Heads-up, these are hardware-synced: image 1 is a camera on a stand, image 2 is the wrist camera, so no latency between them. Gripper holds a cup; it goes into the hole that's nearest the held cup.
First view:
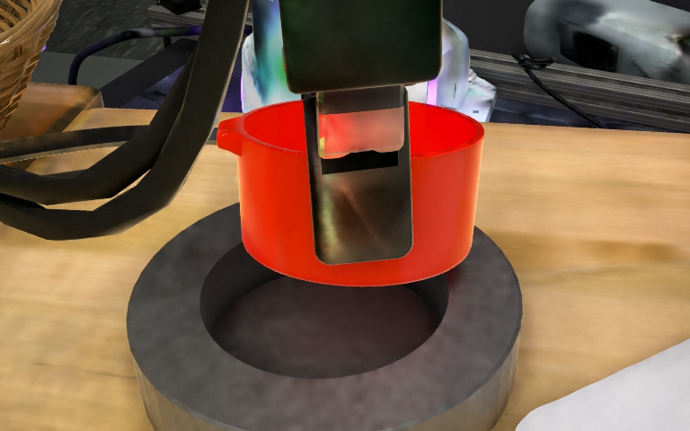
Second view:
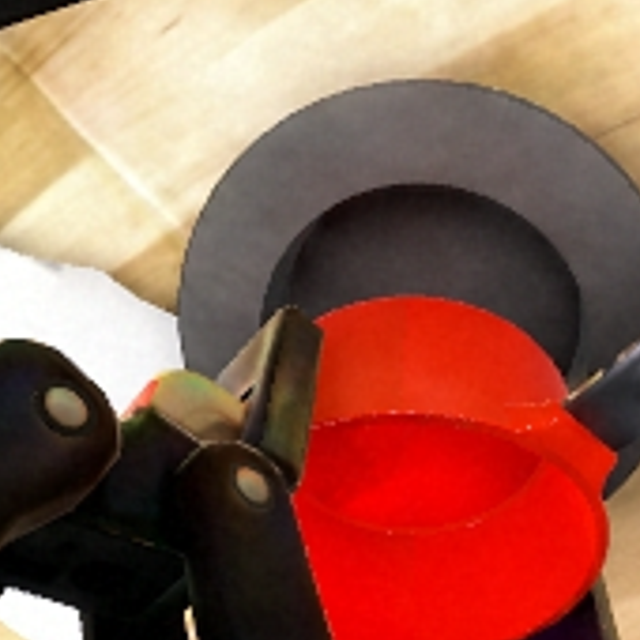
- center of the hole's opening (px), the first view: (324,289)
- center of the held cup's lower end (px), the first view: (356,241)
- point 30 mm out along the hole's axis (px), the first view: (318,192)
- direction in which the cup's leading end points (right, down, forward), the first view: [-0.02, 0.94, 0.34]
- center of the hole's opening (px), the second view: (421,351)
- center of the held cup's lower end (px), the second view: (410,430)
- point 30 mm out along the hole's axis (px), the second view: (397,425)
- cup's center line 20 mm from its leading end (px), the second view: (409,510)
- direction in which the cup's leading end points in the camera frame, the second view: [0.02, -0.54, 0.84]
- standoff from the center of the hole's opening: 9 mm
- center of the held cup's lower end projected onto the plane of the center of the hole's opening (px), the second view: (416,410)
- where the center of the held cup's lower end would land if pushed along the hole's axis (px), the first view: (357,267)
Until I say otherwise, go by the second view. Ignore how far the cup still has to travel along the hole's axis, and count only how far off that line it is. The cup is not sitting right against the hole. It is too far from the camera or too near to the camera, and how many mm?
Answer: Too far from the camera, by 12 mm.
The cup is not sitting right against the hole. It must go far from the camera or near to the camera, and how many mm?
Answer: Near to the camera, by 12 mm.
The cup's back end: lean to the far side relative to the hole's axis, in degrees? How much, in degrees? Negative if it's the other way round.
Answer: 11
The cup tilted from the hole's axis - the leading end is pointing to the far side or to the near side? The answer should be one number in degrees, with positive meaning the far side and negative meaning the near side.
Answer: -11
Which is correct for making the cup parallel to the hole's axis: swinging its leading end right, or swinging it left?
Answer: right
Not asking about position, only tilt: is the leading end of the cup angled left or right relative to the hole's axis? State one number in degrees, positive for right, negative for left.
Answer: -10
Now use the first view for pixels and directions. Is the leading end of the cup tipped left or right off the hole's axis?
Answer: left
